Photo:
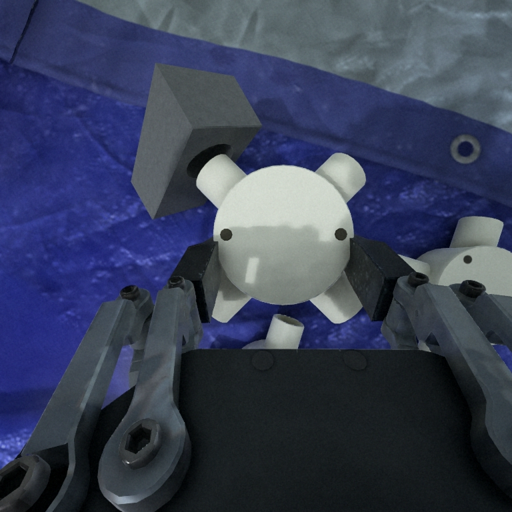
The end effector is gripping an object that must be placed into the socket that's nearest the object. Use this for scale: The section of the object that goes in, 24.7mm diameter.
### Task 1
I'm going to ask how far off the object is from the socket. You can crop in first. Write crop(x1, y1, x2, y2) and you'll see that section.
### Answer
crop(140, 80, 360, 300)
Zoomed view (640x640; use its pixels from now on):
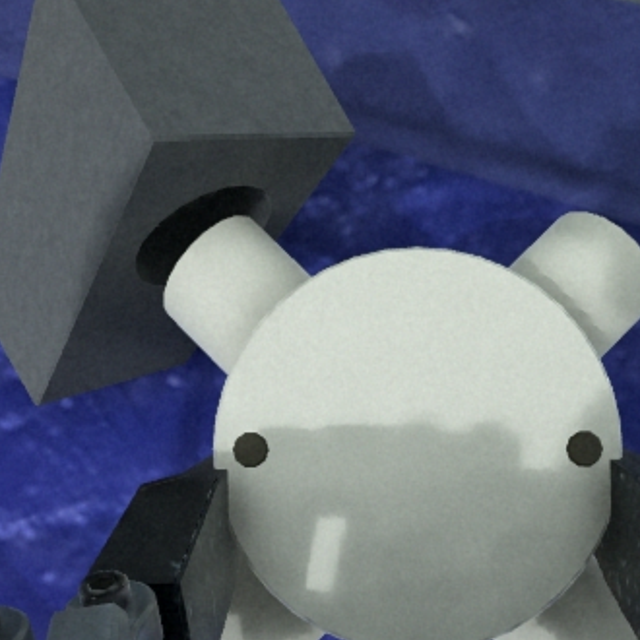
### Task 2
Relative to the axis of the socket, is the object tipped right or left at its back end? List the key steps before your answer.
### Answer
Leading end at (209, 266)
50 mm back along its center line: (389, 445)
If it were straight, that would be at (334, 487)
The difference has a component of 67.7 px right
At about 5.12 px/mm, that's 67.7 / 5.12 = 13.2 mm
Its back end leans asin(13.2 / 50) = 15° that way, so its leading end points left
Answer: Right
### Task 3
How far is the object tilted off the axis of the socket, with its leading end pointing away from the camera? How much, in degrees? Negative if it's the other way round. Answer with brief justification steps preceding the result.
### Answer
If it were straight, the object would be seen about 67° from end-on
It's seen about 67° from end-on
Its back end leans 67 - 67 = 0°
Answer: 0
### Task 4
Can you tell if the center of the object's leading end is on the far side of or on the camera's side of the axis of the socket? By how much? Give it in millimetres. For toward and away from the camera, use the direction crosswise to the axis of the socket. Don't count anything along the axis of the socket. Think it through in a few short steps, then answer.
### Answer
Leading end at (209, 266), socket at (205, 239)
Gap along the axis ≈ 4.9 mm
Pushed straight in, it lands at (196, 245)
Its miss has a component of 0.9 px away from the camera
Scale that way ≈ 2.38 px/mm
Offset = 0.9 / 2.38 = 0.4 mm
Answer: Far side, 0.4 mm
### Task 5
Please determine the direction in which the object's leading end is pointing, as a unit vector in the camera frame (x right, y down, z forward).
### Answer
[-0.71, -0.71, 0.03]
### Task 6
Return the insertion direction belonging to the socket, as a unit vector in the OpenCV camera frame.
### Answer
[-0.49, -0.87, 0.01]
